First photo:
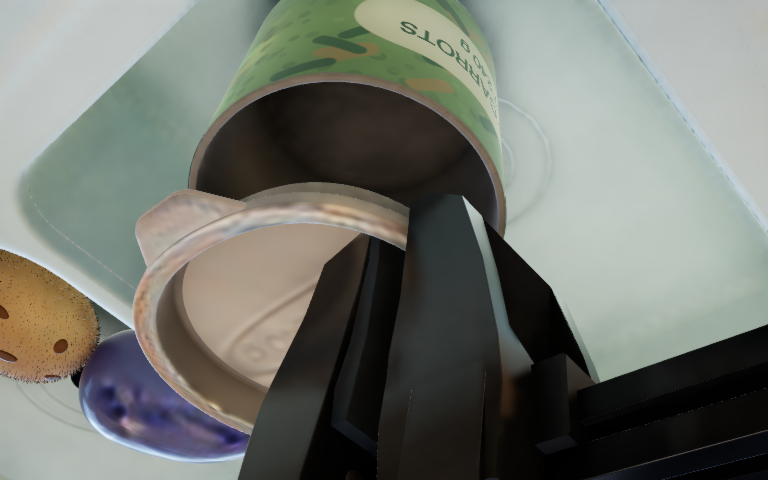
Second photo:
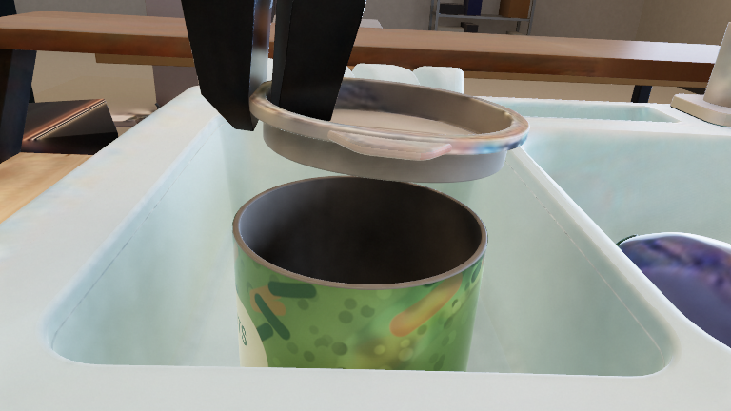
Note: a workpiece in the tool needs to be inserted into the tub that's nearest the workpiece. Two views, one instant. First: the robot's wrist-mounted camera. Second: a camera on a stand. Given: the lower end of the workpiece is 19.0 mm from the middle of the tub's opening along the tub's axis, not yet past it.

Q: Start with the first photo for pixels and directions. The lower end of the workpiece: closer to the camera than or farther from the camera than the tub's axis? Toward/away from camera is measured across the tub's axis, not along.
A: farther
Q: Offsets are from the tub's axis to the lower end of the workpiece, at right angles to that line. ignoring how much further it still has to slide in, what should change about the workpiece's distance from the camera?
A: make it closer
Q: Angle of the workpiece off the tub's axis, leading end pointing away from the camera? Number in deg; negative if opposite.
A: -4
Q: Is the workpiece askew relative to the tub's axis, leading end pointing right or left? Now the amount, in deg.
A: right, 1°
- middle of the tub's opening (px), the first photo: (345, 220)
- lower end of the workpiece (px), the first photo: (325, 306)
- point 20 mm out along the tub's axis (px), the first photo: (331, 288)
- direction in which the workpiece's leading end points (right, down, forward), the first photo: [0.11, -0.66, 0.74]
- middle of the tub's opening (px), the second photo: (360, 219)
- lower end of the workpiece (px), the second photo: (384, 143)
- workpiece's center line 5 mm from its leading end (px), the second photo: (386, 123)
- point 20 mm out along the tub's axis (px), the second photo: (364, 142)
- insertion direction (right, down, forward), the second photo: [-0.05, 0.91, 0.41]
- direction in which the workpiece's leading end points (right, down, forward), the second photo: [-0.11, 0.92, 0.38]
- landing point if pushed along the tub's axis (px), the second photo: (379, 215)
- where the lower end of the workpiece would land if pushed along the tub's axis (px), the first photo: (338, 241)
